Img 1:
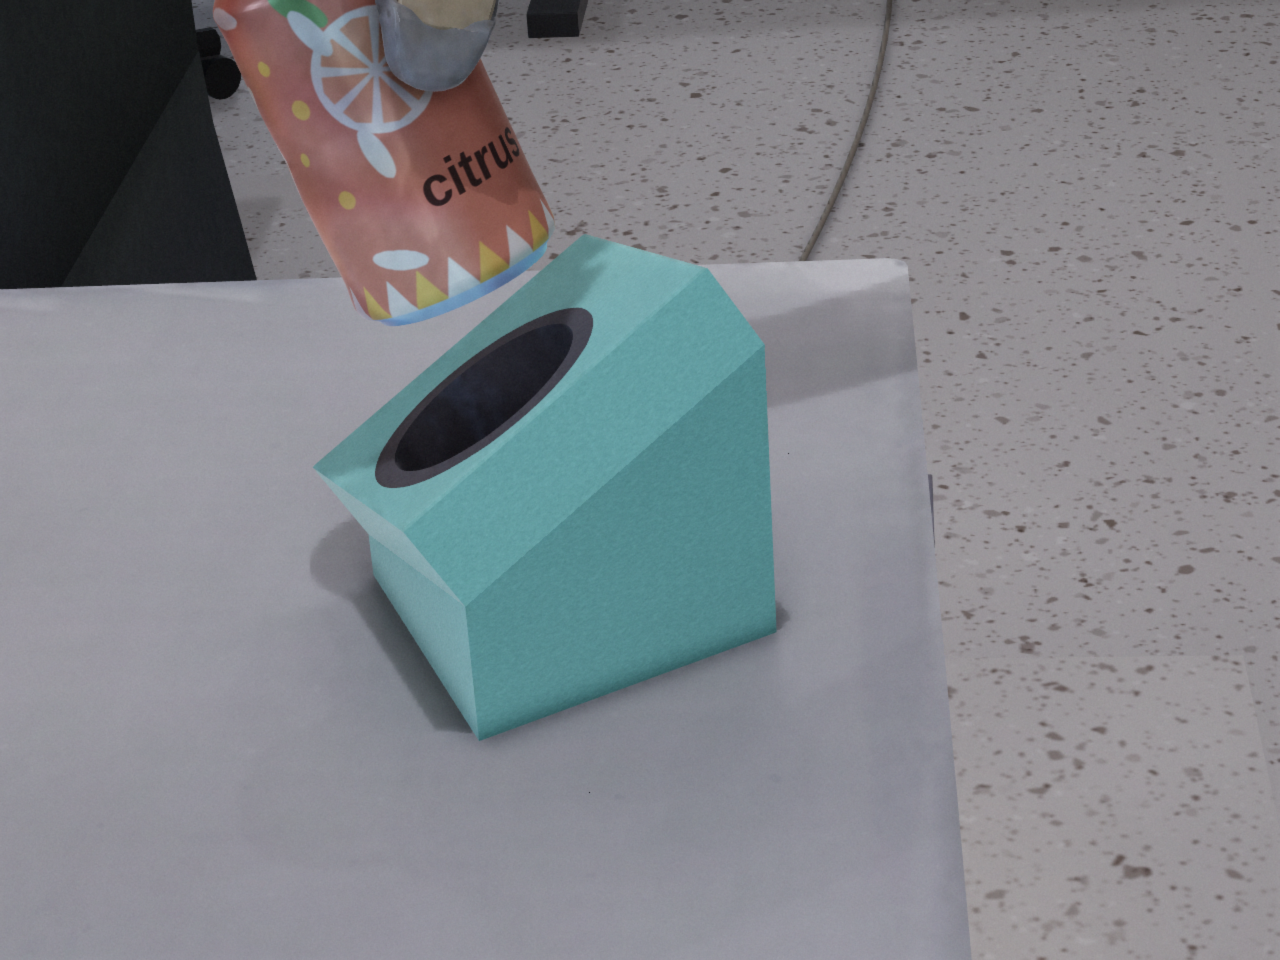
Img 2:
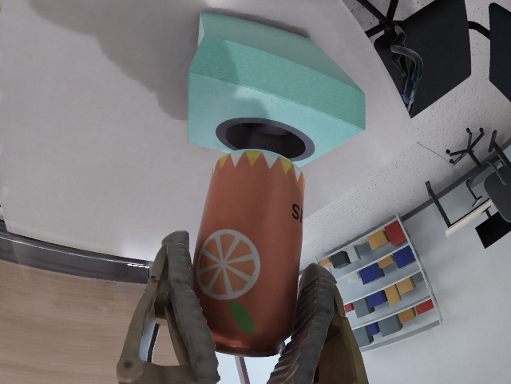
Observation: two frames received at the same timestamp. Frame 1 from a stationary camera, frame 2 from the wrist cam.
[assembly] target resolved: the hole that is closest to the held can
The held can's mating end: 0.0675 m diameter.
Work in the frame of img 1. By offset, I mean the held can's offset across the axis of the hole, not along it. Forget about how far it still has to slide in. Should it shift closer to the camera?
Yes
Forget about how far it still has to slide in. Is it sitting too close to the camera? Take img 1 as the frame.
No
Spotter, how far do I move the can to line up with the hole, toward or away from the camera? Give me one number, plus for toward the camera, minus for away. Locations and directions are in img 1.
+6.9 mm
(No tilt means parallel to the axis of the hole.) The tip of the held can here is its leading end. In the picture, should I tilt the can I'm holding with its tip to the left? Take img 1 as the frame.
No
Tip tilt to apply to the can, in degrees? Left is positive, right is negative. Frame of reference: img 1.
-12.7°
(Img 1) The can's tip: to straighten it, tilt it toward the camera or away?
Away, by 1.7°.
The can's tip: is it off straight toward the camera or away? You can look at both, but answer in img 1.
Toward, by 1.7°.
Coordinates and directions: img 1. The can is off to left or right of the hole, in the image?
Right
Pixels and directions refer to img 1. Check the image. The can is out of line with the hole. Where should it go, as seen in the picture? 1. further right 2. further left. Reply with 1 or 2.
2
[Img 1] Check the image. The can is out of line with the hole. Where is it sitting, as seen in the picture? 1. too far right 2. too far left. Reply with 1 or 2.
1
